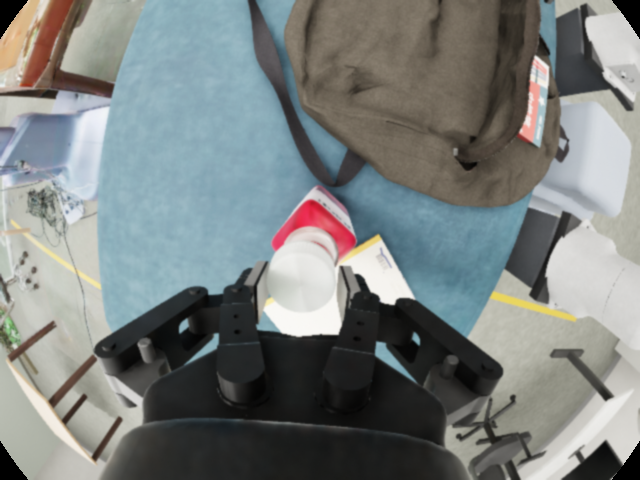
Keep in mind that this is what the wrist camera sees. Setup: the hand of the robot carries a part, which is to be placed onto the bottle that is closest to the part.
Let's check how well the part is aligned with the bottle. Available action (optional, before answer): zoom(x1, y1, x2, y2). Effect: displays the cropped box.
zoom(250, 190, 370, 310)
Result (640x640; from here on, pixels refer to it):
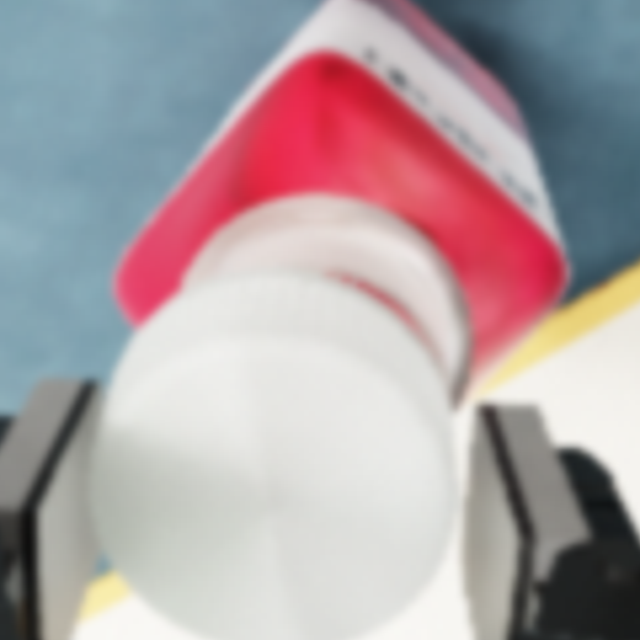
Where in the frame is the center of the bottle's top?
[309, 399]
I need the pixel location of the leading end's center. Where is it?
[280, 428]
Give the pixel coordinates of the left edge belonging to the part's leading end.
[109, 394]
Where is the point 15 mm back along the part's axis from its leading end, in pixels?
[274, 492]
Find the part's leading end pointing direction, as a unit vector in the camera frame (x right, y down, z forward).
[-0.02, -0.36, 0.93]
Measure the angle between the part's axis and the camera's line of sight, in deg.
28°
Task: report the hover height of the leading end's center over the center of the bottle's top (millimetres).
4.8 mm
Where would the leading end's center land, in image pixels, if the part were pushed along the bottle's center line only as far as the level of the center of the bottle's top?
[284, 412]
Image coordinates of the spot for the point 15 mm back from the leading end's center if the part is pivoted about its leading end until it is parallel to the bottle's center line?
[267, 483]
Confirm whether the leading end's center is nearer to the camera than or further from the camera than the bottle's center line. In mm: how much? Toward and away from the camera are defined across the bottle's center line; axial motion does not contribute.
Further, 2.4 mm
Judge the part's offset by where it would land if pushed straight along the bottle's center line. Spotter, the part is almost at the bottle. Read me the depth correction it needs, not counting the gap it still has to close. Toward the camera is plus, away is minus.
+2.4 mm
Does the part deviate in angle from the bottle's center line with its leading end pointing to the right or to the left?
Left
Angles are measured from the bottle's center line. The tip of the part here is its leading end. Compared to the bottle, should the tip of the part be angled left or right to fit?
Right.
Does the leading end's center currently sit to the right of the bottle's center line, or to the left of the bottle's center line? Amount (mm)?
Left, 2.6 mm
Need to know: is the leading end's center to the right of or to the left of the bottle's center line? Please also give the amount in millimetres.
Left, 2.6 mm
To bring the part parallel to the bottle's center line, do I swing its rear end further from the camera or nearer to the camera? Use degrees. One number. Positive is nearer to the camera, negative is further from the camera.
+4
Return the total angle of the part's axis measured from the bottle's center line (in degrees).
5°
